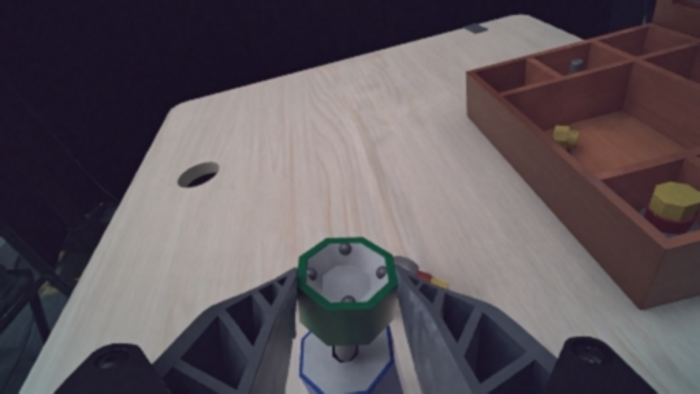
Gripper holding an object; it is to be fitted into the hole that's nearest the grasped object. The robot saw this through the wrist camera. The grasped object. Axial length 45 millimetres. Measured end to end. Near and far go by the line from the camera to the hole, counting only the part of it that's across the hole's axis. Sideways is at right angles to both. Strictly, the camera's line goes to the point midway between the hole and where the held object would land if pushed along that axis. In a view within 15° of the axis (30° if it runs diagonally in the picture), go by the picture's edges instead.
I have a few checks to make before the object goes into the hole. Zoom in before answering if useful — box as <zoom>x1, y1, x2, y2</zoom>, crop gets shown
<zoom>260, 254, 400, 394</zoom>
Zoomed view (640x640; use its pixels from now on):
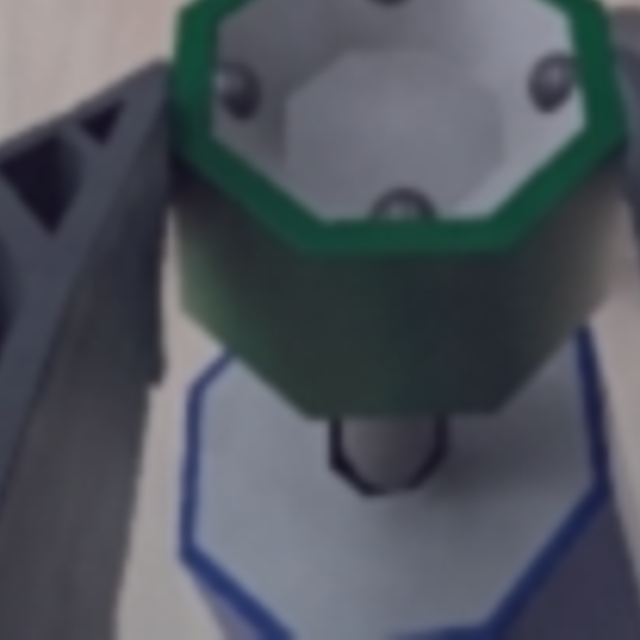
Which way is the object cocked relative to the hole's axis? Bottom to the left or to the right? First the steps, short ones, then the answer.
Bottom at (387, 459)
30 mm back along its center line: (393, 216)
If it were straight, that would be at (297, 240)
The difference has a component of 97.2 px to the right
At about 14.06 px/mm, that's 97.2 / 14.06 = 6.9 mm
Its back end leans asin(6.9 / 30) = 13° that way, so its bottom points to the left
So: Left
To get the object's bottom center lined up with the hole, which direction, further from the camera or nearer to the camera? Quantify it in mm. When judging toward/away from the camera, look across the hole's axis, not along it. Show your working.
Bottom at (387, 459), hole at (389, 434)
Gap along the axis ≈ 1.3 mm
Pushed straight in, it lands at (391, 467)
Its miss has a component of 29.9 px nearer to the camera
Scale that way ≈ 10.94 px/mm
Offset = 29.9 / 10.94 = 2.7 mm
So: Further, 2.7 mm
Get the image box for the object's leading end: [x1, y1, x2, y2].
[348, 423, 427, 496]
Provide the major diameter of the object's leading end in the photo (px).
79 px
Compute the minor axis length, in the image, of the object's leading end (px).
72 px
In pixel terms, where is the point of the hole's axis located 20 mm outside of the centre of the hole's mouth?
(334, 296)
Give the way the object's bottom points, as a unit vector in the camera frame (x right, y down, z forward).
[-0.02, 0.81, 0.58]
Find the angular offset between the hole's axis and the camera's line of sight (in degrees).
32 degrees
